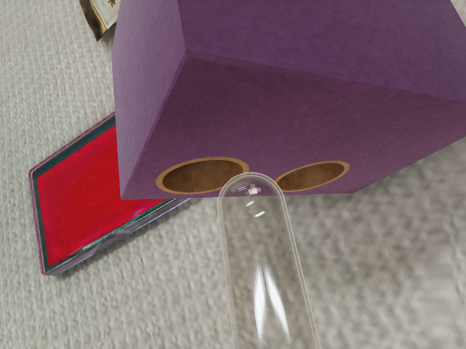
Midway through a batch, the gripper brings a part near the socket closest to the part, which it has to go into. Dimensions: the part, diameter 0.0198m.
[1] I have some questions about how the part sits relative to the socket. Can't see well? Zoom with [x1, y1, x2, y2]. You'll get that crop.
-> [100, 79, 370, 349]
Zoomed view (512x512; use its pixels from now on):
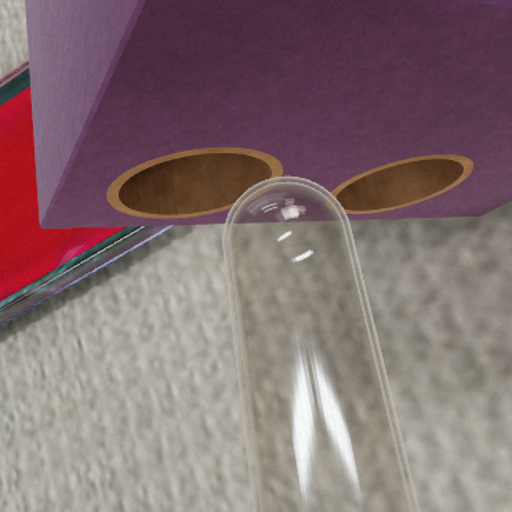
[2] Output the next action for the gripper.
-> Tilt the part's tail end 2.4 degrees to the right and 11.2 degrees away from the viewer, pivoting on its leading end. Shift the part 12.9 mm to the left. Then guide it straight in.
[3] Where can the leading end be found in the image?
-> [277, 186]
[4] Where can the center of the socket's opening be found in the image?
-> [196, 186]
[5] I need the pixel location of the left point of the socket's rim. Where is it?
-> [120, 201]
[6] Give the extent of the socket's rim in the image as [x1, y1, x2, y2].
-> [118, 152, 271, 214]
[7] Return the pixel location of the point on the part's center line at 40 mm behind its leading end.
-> [324, 448]
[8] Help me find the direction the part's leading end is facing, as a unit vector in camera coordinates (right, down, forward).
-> [-0.13, -0.83, 0.54]
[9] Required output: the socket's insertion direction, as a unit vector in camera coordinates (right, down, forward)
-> [-0.18, -0.91, 0.36]
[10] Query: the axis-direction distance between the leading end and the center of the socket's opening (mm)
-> 2.7 mm
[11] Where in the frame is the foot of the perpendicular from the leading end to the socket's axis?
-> [199, 202]
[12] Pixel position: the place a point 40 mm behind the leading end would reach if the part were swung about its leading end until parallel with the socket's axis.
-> [334, 450]
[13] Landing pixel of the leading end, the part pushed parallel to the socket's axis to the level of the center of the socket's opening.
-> [274, 171]
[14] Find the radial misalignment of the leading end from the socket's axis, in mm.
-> 12.9 mm
